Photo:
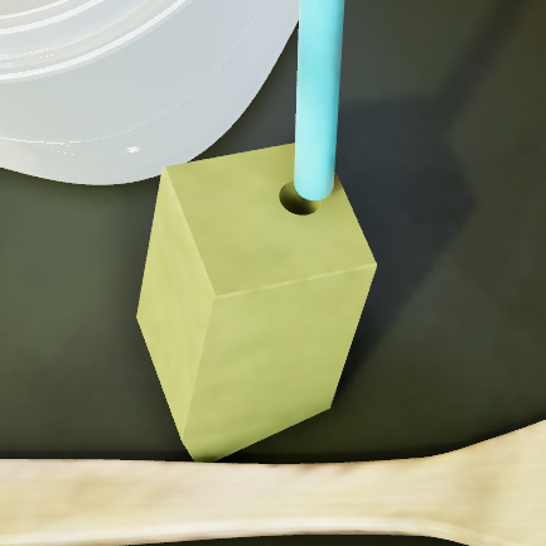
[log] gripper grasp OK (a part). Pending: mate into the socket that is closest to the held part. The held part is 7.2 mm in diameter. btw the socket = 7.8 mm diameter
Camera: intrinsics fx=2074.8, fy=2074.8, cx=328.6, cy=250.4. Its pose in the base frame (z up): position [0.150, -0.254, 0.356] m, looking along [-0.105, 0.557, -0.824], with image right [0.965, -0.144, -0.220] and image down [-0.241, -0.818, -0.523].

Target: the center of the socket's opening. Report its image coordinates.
[300, 197]

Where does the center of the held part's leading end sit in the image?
[313, 186]

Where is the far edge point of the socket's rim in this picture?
[304, 181]

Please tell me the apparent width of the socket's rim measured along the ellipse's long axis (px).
43 px

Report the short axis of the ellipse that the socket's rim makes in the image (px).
34 px

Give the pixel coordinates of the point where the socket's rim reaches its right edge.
[321, 203]

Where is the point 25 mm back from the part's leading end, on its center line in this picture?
[317, 106]

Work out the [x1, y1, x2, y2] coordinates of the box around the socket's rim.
[278, 180, 321, 215]

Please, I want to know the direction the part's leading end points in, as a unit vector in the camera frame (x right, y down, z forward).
[-0.03, 0.52, 0.85]

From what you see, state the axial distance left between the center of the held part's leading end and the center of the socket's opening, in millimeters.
2.2 mm

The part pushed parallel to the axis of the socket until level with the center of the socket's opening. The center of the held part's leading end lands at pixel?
[311, 193]

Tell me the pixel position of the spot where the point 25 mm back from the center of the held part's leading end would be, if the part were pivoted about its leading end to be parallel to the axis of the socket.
[337, 99]

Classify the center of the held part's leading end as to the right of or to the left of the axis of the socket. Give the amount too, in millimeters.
Right, 1.8 mm

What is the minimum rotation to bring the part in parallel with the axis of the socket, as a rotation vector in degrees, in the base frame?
[-3, 8, 1]

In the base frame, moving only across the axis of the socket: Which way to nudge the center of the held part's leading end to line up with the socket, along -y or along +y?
-y

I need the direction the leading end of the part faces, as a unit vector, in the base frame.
[-0.25, 0.05, -0.97]

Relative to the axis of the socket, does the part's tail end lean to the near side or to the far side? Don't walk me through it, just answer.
Near side

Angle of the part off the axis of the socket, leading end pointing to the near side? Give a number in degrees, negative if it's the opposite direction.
-6

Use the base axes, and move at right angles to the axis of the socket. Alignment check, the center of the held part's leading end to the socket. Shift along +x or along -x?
-x

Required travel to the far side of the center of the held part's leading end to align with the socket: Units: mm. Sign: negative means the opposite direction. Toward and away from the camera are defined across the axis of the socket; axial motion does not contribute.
-1.6

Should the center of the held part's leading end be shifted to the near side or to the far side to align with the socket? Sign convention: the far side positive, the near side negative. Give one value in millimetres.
-1.6

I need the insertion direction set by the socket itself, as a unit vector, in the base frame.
[-0.39, 0.00, -0.92]

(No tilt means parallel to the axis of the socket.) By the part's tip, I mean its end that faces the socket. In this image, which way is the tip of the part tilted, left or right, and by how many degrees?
Right, 7 degrees

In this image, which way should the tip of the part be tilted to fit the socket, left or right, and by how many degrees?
Left, 7 degrees
